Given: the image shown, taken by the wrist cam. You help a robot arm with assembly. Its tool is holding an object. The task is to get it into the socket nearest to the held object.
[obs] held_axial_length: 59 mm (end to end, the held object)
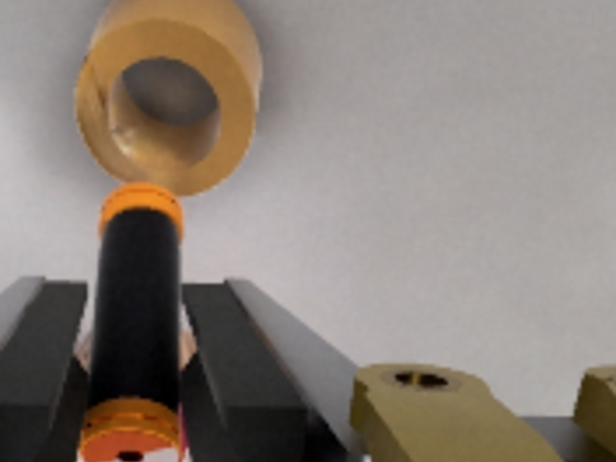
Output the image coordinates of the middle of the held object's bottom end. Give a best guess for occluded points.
(141, 215)
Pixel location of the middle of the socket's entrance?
(163, 118)
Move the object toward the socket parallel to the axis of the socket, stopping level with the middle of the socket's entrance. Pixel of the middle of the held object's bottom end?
(166, 118)
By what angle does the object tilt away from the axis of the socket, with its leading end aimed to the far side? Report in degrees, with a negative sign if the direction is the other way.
-3
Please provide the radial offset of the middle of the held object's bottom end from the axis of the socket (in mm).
1
